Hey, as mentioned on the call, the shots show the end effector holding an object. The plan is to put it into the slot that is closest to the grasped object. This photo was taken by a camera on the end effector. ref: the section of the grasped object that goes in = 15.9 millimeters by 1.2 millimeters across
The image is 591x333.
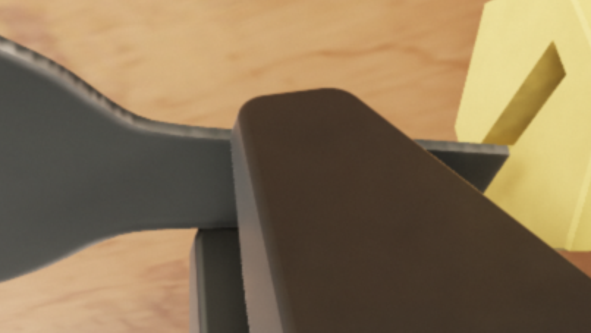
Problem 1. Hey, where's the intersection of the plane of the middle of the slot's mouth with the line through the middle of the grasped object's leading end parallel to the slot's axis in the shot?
[511, 185]

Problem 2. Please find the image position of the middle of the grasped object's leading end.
[485, 184]

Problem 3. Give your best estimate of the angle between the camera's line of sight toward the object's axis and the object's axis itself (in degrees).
65°

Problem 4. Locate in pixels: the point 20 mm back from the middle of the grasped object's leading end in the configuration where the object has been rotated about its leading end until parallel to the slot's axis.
[310, 180]

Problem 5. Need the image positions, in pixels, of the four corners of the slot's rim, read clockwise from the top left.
[553, 39], [566, 74], [489, 177], [480, 143]

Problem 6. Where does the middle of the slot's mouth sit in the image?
[519, 111]

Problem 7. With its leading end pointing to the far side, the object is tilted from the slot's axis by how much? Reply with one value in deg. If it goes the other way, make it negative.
-3

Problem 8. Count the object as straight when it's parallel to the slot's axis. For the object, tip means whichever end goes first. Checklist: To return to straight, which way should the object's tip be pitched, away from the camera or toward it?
The tip should be pitched 3° away from the camera.

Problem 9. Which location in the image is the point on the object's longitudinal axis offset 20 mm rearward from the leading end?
[307, 183]

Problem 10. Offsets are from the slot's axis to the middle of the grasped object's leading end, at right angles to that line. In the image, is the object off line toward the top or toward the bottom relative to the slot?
Toward the bottom

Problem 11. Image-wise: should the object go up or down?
Up

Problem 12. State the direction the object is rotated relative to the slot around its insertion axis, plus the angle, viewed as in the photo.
clockwise, 2°

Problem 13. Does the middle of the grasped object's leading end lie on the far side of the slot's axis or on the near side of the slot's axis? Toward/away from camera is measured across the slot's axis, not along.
far side

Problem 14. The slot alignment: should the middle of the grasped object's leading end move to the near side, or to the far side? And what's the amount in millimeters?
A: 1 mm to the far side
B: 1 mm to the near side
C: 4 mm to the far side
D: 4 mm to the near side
B
